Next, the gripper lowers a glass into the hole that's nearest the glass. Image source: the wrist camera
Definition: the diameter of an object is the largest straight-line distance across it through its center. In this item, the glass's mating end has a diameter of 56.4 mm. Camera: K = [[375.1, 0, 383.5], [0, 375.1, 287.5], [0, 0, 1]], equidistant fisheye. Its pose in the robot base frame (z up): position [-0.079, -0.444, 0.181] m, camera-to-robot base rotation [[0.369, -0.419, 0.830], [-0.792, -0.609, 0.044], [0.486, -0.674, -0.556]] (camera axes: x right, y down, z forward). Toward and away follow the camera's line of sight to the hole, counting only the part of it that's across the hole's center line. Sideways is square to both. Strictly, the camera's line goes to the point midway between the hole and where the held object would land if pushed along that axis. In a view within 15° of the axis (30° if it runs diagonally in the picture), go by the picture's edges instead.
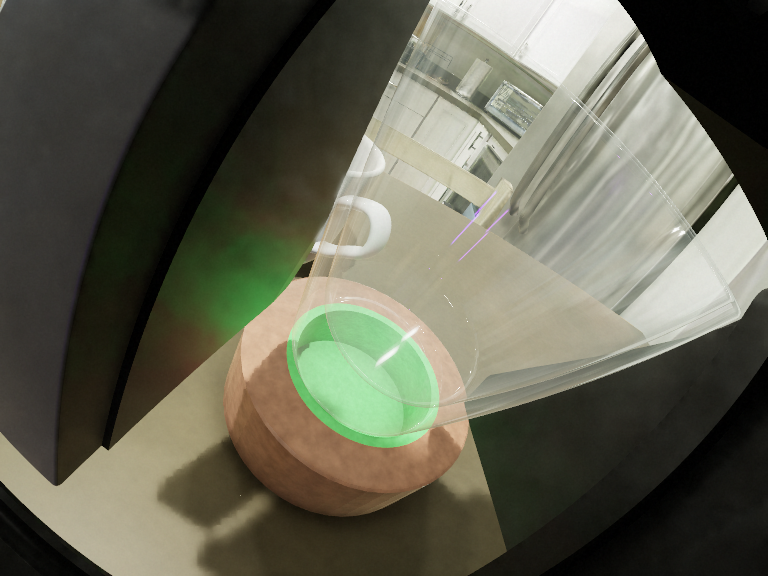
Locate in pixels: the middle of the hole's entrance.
(368, 368)

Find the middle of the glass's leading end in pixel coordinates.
(371, 355)

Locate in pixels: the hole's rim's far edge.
(398, 332)

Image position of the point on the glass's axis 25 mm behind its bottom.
(421, 310)

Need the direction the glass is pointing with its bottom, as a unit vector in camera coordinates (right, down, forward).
[-0.51, 0.57, 0.65]

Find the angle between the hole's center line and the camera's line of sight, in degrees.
45.1

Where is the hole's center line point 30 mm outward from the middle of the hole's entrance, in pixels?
(410, 319)

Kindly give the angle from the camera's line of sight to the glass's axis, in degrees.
40.8

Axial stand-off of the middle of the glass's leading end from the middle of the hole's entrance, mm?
27 mm

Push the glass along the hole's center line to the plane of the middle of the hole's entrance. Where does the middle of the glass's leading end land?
(334, 399)

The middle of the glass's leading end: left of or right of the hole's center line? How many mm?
2 mm left

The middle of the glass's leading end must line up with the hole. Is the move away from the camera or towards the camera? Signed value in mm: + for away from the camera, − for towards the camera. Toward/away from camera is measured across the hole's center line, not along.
+22

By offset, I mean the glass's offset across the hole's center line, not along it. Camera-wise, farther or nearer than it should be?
Nearer

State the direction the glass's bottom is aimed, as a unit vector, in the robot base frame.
[0.12, 0.08, -0.99]

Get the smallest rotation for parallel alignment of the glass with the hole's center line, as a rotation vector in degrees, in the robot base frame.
[-5, 7, 0]

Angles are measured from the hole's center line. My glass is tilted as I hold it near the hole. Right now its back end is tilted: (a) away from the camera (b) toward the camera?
b

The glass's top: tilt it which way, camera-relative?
Away from the camera.

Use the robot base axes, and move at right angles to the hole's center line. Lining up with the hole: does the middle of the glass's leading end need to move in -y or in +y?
-y
